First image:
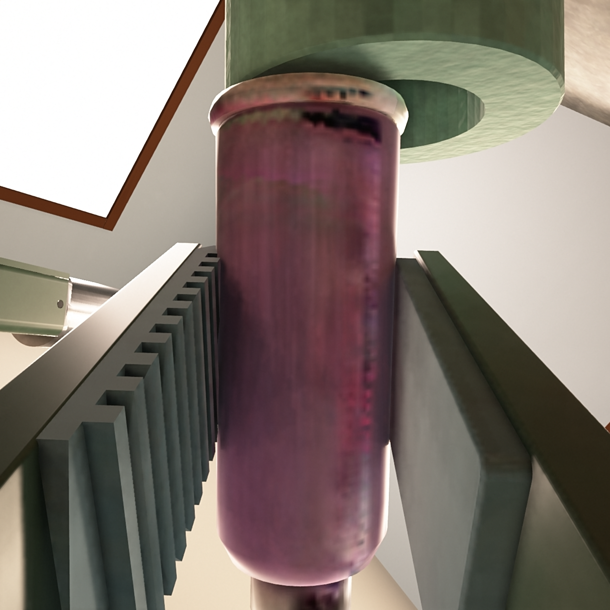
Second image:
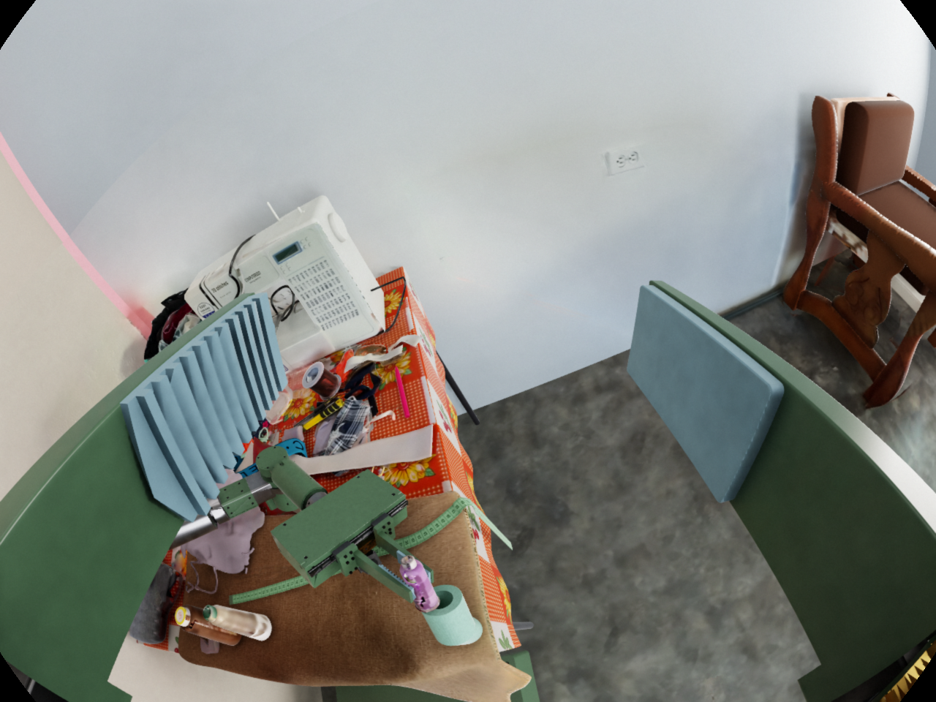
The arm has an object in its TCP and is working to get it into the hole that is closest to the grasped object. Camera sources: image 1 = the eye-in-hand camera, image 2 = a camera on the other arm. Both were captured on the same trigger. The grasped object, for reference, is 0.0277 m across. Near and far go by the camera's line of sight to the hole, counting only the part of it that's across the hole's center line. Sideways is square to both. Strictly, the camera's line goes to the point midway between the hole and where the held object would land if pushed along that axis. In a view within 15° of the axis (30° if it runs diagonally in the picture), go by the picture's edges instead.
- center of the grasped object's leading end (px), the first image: (308, 111)
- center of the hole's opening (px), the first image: (386, 120)
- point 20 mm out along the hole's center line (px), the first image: (386, 251)
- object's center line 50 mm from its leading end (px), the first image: (309, 467)
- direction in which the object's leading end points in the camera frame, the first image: [0.00, -1.00, -0.03]
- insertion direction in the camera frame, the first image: [0.00, -1.00, 0.02]
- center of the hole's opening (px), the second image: (440, 599)
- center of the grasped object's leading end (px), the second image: (427, 603)
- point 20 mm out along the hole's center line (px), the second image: (434, 587)
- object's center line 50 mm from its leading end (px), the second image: (414, 572)
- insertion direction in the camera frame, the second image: [0.26, 0.95, 0.16]
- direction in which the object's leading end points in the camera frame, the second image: [0.22, 0.96, 0.19]
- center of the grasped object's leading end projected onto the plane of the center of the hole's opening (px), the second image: (428, 604)
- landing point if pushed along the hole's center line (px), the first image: (308, 101)

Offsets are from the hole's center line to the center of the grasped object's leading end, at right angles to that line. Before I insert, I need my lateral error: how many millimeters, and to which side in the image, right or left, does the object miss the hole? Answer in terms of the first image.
11.4 mm, left

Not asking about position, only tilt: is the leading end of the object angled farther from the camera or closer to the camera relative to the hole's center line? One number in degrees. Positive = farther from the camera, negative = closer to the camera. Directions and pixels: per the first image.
-3

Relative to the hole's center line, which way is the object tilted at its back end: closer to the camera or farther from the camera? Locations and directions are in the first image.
farther

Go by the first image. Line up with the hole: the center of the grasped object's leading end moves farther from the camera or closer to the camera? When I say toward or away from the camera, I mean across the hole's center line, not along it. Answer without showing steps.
farther

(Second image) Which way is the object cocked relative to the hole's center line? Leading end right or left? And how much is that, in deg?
left, 2°
